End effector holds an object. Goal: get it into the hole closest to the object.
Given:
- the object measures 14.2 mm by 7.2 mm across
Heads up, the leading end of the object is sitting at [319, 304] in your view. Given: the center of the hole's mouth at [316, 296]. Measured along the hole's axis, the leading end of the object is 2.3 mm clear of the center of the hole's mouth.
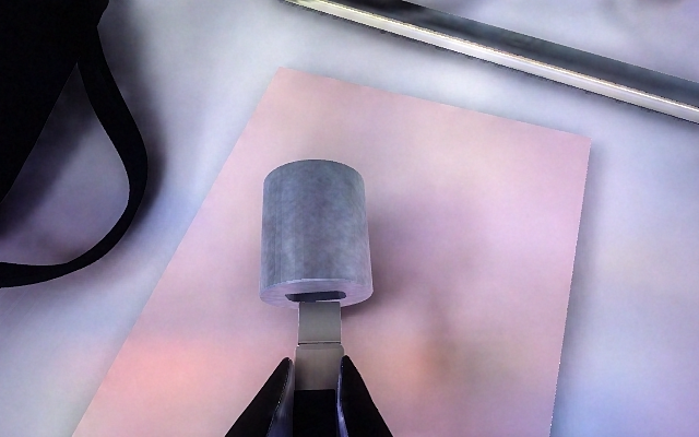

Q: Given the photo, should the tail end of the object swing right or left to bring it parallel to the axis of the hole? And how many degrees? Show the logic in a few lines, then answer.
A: Leading end at [319, 304]
30 mm back along its center line: [319, 417]
If it were straight, that would be at [322, 418]
The difference has a component of 2.5 px left
At about 3.9 px/mm, that's 2.5 / 3.9 = 0.6 mm
Its tail end leans asin(0.6 / 30) = 1° that way, so its leading end points right
So: right, 1 degree

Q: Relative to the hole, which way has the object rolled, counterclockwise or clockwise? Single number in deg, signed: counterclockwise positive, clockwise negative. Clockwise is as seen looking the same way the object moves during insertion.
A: -8

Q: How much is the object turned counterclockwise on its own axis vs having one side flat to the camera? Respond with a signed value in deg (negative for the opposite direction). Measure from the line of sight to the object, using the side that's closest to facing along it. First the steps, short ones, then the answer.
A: Across its leading end, its midline runs from [299, 304] to [339, 303]
Square to the camera, that would run from [299, 304] to [340, 303]
So it's rolled about 0°
So: 0

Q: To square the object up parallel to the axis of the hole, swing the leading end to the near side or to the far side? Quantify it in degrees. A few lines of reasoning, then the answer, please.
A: If it were straight, the object would be seen about 77° from end-on
It's seen about 68° from end-on
Its tail end leans 77 - 68 = 9° to the near side, so its leading end points to the far side
So: near side, 9 degrees
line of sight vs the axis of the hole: 76 degrees
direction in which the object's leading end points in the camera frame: [-0.04, -0.83, 0.55]
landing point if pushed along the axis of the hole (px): [319, 296]
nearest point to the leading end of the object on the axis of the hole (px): [316, 304]
